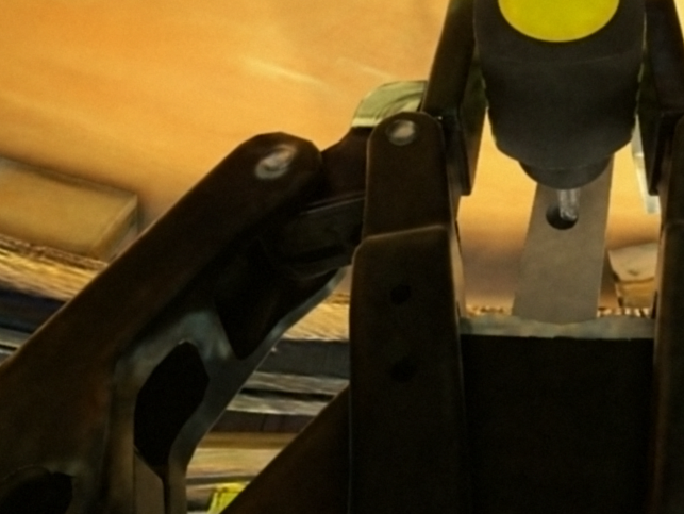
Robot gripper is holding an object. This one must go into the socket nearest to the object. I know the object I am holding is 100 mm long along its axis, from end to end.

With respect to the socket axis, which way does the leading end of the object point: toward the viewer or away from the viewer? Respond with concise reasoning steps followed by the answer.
If it were straight, the object would be seen about 30° from end-on
It's seen about 23° from end-on
Its rear end leans 30 - 23 = 7° toward the viewer, so its leading end points away from the viewer
=> Away
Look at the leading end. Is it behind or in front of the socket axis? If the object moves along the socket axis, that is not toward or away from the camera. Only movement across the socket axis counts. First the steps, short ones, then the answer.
Leading end at (570, 218), socket at (562, 214)
Gap along the axis ≈ 4.9 mm
Pushed straight in, it lands at (568, 227)
Its miss has a component of 11.6 px toward the viewer
Scale that way ≈ 3.03 px/mm
Offset = 11.6 / 3.03 = 3.8 mm
=> In front
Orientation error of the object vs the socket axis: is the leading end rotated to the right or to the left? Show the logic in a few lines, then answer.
Leading end at (570, 218)
50 mm back along its center line: (565, 130)
If it were straight, that would be at (583, 110)
The difference has a component of 15.6 px to the left
At about 4.26 px/mm, that's 15.6 / 4.26 = 3.7 mm
Its rear end leans asin(3.7 / 50) = 4° that way, so its leading end points to the right
=> Right
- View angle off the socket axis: 30°
